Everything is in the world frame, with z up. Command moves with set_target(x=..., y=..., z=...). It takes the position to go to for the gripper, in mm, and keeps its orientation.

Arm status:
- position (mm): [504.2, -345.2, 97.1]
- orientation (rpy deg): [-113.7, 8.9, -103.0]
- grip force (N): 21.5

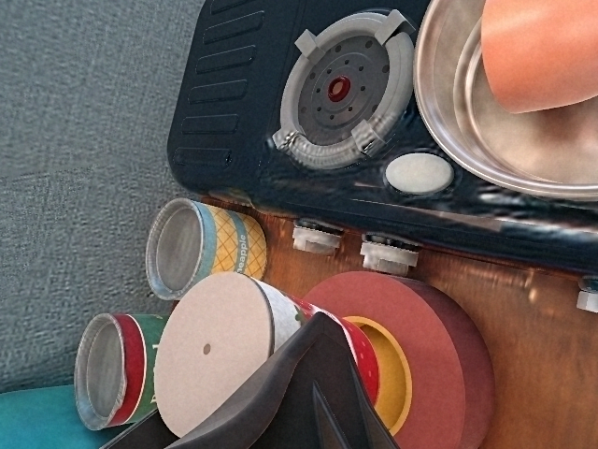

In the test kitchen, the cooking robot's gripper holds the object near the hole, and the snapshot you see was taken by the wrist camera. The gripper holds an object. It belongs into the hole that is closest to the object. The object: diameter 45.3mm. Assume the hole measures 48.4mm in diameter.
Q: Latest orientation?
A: [-113.7, 8.9, -103.0]
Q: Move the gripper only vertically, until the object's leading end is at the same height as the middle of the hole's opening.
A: set_target(x=504.2, y=-345.2, z=68.4)
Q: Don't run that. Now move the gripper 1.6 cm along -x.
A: set_target(x=488.2, y=-345.2, z=97.1)
